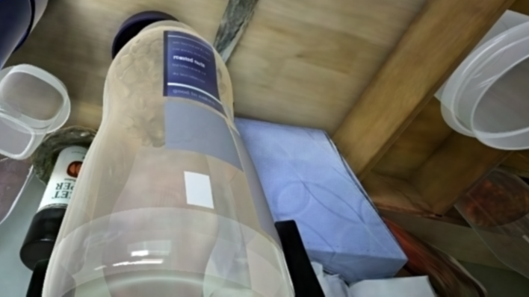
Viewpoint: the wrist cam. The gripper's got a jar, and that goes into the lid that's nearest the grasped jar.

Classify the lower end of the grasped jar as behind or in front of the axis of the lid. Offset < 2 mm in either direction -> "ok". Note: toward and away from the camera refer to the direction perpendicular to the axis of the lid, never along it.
ok

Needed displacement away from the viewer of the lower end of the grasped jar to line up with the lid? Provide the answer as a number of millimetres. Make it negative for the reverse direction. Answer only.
1.3

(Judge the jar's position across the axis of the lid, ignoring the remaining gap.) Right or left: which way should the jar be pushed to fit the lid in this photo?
It should be pushed to the left.
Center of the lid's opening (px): [151, 55]
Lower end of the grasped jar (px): [167, 56]
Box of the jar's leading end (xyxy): [130, 20, 205, 87]
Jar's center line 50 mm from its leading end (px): [168, 88]
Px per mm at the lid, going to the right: 1.2
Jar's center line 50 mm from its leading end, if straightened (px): [167, 88]
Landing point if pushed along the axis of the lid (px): [167, 54]
